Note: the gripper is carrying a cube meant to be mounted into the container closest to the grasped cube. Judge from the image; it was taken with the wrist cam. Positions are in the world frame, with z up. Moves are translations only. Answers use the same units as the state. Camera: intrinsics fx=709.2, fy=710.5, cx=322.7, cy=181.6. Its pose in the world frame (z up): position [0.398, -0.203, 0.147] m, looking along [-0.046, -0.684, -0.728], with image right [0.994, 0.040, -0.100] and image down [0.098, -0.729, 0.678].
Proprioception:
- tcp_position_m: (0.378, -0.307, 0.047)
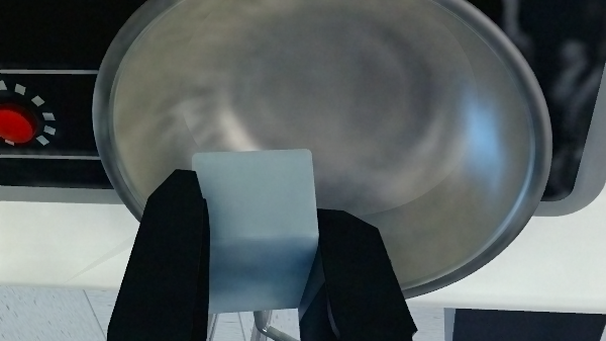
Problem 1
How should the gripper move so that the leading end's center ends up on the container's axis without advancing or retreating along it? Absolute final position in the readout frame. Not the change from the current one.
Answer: (0.391, -0.303, 0.047)
